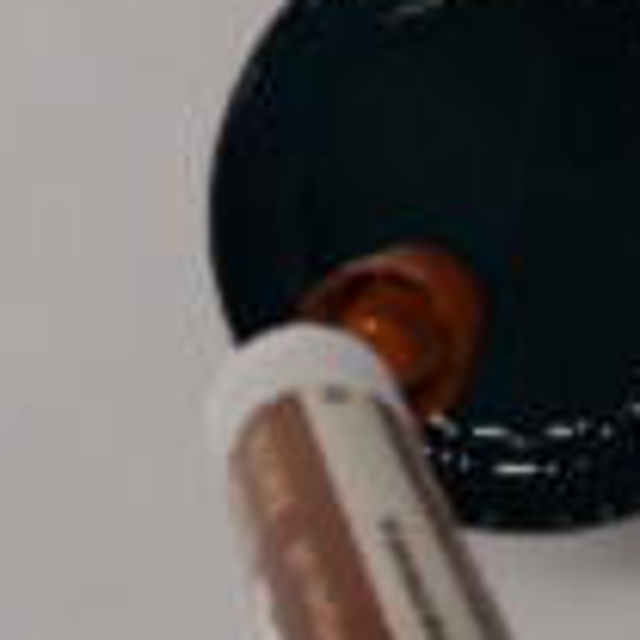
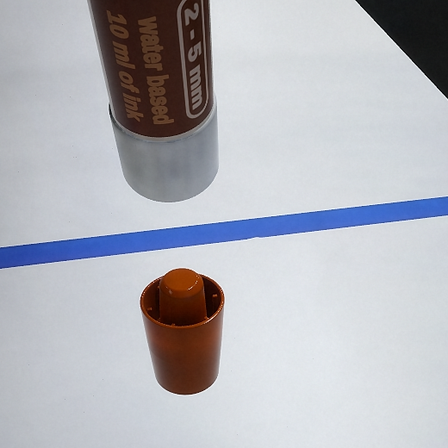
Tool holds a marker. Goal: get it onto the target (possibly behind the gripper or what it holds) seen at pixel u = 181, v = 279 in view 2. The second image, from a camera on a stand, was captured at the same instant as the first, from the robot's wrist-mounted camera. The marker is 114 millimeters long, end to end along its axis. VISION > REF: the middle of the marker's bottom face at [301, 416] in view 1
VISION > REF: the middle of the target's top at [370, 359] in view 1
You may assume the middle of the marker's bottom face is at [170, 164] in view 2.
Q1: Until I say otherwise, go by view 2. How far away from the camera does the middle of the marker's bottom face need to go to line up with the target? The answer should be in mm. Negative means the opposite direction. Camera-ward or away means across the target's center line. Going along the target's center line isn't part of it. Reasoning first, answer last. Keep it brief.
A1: View 2: leading end at [170, 164], target at [181, 279]
View 1: leading end at [301, 416], target at [370, 359]
Let g be the gap along the axis, d the offset away from view 2's camera, and s the offset to the right in view 2
s ≈ -0.6 mm
In view 2 it looks 21.3 mm out along the axis: 0.76 g + 0.65 d = 21.3
In view 1 it looks -1.2 mm across the axis (right is positive): -0.86 d - 0.51 s = -1.2
Solving: g = 26.5 mm, d = 1.8 mm
So: -1.8
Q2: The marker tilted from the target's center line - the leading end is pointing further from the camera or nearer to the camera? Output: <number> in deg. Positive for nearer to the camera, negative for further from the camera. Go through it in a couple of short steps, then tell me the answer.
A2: If it were straight, the marker would be seen about 58° from end-on
It's seen about 40° from end-on
Its rear end leans 58 - 40 = 18° nearer to the camera, so its leading end points further from the camera
So: -18
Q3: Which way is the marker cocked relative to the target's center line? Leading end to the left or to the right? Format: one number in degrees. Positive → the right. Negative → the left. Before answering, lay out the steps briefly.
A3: Leading end at [170, 164]
30 mm back along its center line: [153, 35]
If it were straight, that would be at [160, 0]
The difference has a component of 8.7 px to the left
At about 6.54 px/mm, that's 8.7 / 6.54 = 1.3 mm
Its rear end leans asin(1.3 / 30) = 2° that way, so its leading end points to the right
So: 2
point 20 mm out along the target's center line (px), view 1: [334, 399]
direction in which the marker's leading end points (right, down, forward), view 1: [-0.06, -0.36, 0.93]
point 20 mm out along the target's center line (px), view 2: [176, 199]
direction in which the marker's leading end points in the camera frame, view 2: [0.00, 0.51, 0.86]
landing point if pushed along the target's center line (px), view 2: [177, 273]
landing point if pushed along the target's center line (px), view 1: [352, 362]
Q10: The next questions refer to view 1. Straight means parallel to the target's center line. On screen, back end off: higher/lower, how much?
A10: Lower, 6°
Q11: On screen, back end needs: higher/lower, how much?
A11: Higher, 6°
